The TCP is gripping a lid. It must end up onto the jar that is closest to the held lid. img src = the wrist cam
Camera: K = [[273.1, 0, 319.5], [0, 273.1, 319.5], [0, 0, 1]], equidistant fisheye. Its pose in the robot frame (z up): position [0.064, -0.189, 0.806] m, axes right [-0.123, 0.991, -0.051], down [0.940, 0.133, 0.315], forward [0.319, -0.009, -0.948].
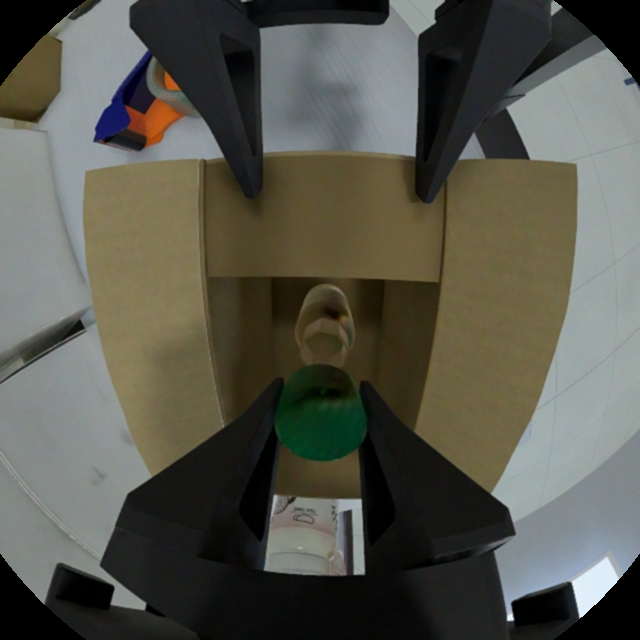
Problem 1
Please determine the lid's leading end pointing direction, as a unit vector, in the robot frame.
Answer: [0.13, -0.01, -0.99]
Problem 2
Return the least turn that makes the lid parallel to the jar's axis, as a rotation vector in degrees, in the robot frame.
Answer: [1, 8, 0]
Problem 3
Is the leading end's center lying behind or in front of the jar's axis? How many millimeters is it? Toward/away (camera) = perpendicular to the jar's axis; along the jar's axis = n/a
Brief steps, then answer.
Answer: Leading end at (320, 399), jar at (323, 352)
Gap along the axis ≈ 36.8 mm
Pushed straight on, it lands at (324, 359)
Its miss has a component of 6.4 px away from the viewer
Scale that way ≈ 1.71 px/mm
Offset = 6.4 / 1.71 = 3.7 mm
=> behind, 3.7 mm
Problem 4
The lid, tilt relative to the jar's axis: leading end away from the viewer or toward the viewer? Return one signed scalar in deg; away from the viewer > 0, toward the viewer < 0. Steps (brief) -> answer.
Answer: Leading end at (320, 399)
20 mm back along its center line: (319, 425)
If it were straight, that would be at (318, 431)
The difference has a component of 5.6 px toward the viewer
At about 2.13 px/mm, that's 5.6 / 2.13 = 2.6 mm
Its tail end leans asin(2.6 / 20) = 7° that way, so its leading end points away from the viewer
=> 7
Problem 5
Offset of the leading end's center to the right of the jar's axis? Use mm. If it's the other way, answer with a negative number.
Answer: 0.4
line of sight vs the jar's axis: 25 deg
